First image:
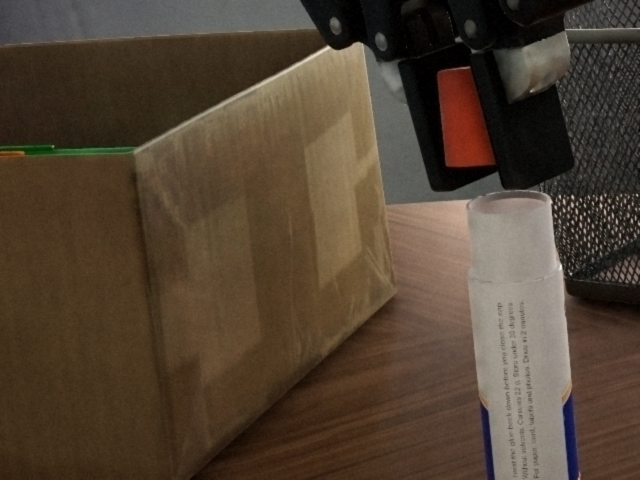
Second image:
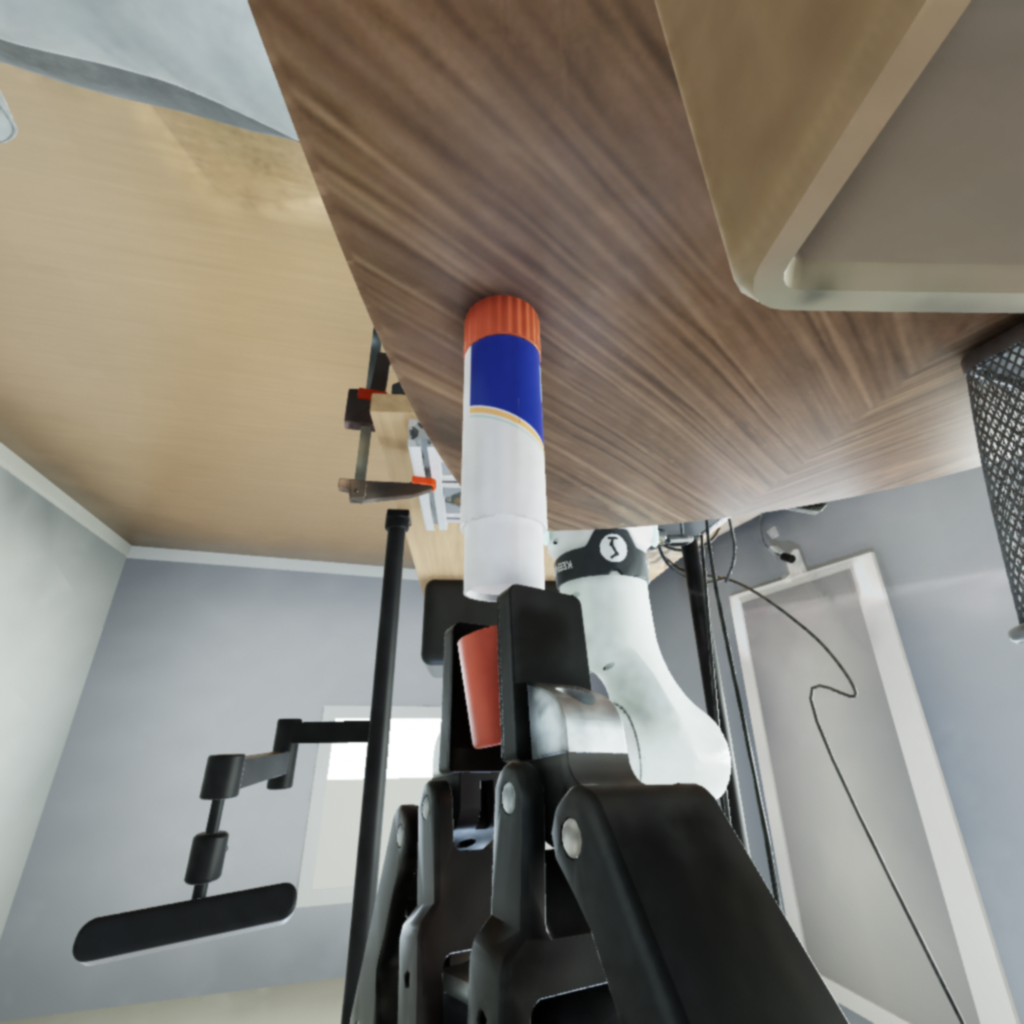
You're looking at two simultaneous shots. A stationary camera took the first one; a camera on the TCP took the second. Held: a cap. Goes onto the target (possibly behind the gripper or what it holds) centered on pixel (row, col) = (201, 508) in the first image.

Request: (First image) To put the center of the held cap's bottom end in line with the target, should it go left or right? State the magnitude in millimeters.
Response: right, 3 mm

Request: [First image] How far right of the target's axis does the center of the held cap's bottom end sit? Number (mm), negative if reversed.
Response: -3

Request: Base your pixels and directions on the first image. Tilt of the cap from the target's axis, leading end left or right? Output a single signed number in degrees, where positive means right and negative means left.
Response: 1

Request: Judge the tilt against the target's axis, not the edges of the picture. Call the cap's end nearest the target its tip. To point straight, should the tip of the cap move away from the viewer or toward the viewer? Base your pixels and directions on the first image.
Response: away

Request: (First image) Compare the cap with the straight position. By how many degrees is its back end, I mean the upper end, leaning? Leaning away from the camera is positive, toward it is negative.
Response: +11°

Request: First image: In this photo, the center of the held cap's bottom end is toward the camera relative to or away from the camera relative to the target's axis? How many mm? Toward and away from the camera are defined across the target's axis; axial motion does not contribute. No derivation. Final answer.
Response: away, 1 mm

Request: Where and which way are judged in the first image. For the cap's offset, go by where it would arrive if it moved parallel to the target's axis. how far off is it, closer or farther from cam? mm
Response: farther, 1 mm
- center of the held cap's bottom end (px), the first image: (494, 161)
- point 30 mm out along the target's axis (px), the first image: (498, 94)
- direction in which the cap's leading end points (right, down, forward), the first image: [0.11, 0.99, 0.10]
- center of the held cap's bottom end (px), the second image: (506, 633)
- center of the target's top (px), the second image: (504, 594)
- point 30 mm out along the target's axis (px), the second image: (505, 708)
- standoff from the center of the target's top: 11 mm
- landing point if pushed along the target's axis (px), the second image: (506, 591)
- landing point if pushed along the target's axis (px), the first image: (498, 201)

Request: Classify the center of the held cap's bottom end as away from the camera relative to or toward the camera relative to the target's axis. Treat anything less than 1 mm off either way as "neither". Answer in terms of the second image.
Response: toward
